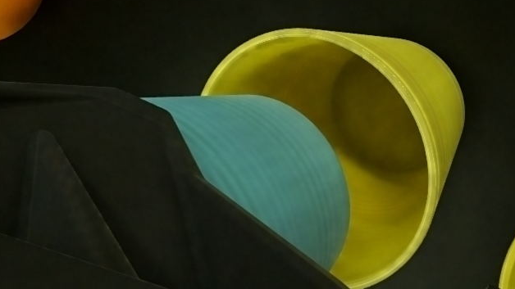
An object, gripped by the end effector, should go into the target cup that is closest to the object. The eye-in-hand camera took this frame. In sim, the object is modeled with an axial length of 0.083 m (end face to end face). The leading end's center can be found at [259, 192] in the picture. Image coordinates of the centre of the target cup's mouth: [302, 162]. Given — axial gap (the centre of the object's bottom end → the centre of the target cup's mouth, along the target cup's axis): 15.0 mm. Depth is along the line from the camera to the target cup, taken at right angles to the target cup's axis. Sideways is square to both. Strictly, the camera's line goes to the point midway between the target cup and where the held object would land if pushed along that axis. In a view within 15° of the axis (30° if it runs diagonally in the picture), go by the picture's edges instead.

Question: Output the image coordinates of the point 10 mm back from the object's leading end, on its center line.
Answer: [240, 203]
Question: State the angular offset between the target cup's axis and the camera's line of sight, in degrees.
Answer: 31
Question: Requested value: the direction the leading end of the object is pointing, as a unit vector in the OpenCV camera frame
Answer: [0.52, -0.11, 0.85]
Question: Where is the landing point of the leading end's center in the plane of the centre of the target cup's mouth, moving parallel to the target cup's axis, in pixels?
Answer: [284, 176]
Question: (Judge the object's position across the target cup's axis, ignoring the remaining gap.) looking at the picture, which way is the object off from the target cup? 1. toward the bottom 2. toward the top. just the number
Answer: 1
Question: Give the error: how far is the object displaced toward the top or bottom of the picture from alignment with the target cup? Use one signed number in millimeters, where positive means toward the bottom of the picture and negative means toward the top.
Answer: +0.8 mm
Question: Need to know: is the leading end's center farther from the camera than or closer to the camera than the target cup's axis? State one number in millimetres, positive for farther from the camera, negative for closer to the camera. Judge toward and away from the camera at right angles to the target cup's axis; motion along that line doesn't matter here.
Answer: 7.7
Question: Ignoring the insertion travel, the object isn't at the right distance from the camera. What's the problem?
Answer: It's too far from the camera.
